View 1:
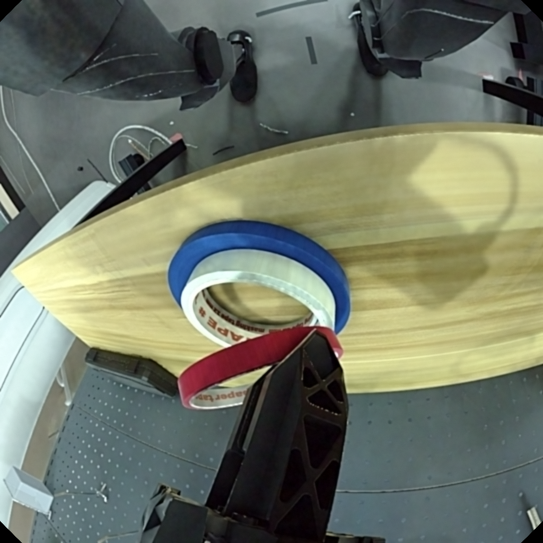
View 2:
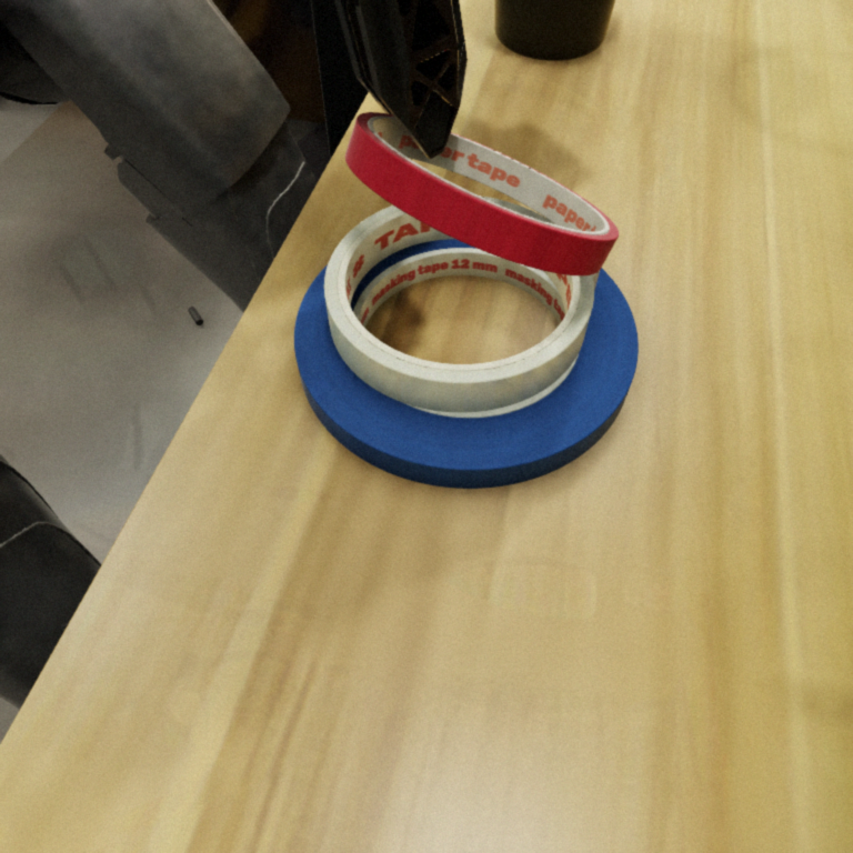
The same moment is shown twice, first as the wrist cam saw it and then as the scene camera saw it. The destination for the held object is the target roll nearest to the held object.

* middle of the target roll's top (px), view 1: (256, 327)
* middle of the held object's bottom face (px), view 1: (259, 365)
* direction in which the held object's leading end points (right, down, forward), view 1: [-0.33, -0.76, 0.56]
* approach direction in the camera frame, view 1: [0.18, -0.72, 0.67]
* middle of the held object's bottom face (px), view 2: (476, 207)
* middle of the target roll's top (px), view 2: (462, 276)
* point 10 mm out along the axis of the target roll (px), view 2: (463, 253)
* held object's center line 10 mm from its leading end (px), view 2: (489, 177)
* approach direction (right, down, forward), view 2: [0.00, 0.58, 0.81]
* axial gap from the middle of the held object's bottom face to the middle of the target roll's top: 23 mm
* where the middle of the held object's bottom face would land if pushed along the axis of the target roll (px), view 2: (472, 265)
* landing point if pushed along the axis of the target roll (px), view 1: (267, 329)
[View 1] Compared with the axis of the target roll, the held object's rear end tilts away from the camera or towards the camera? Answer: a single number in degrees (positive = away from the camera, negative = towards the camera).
3
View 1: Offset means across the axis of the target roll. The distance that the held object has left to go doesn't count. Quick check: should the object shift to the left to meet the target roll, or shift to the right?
It should shift to the left.
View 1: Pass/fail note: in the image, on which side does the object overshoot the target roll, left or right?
Right
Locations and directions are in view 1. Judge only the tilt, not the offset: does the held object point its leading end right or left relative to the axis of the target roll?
left
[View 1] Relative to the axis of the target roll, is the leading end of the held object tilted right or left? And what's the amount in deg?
left, 30°
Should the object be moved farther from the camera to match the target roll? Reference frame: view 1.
Yes
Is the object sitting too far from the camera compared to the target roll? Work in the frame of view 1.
No
